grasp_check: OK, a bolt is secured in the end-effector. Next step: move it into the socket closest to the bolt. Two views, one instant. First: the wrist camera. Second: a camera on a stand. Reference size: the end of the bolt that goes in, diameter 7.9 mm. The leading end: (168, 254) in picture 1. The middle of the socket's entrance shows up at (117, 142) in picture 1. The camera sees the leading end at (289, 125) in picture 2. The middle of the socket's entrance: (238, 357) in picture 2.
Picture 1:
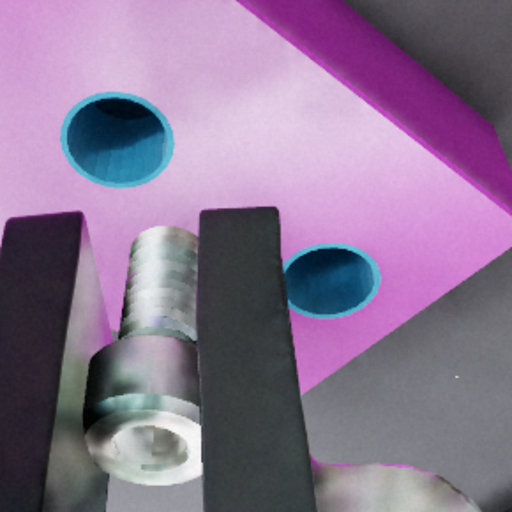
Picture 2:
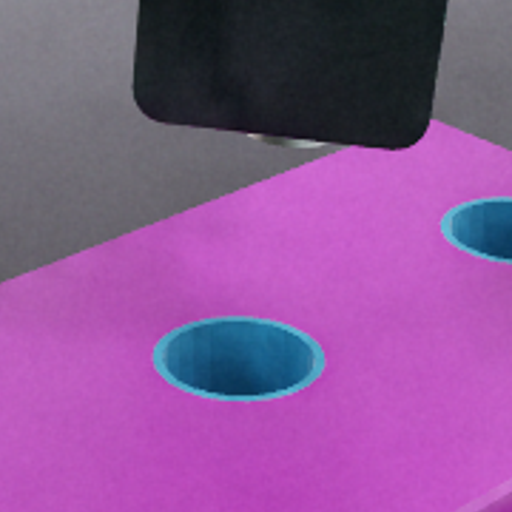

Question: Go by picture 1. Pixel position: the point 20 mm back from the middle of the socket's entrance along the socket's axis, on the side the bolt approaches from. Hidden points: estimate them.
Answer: (98, 254)
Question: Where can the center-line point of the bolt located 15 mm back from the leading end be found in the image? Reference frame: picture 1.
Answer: (157, 369)
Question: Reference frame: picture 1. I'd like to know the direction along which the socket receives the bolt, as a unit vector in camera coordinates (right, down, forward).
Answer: [0.06, -0.66, 0.75]
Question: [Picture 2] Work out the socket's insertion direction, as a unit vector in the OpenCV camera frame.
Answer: [-0.05, 0.94, 0.33]
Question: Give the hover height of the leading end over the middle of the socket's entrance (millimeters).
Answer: 16.7
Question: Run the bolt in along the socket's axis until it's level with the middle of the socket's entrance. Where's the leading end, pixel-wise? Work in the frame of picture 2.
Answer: (281, 318)
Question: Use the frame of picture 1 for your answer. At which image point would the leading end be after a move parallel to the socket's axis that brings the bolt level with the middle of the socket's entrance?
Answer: (175, 161)
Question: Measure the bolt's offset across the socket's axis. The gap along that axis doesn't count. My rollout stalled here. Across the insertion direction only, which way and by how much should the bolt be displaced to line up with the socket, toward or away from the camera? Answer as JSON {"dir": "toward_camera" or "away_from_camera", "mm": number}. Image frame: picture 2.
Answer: {"dir": "toward_camera", "mm": 6.5}
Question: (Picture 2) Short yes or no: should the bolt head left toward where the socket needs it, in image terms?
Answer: Yes
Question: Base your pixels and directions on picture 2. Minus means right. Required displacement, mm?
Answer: 3.2 mm
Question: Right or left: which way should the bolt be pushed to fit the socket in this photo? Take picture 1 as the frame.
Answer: It should be pushed to the left.
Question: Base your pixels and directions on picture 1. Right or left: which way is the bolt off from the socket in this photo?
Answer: It's off to the right.
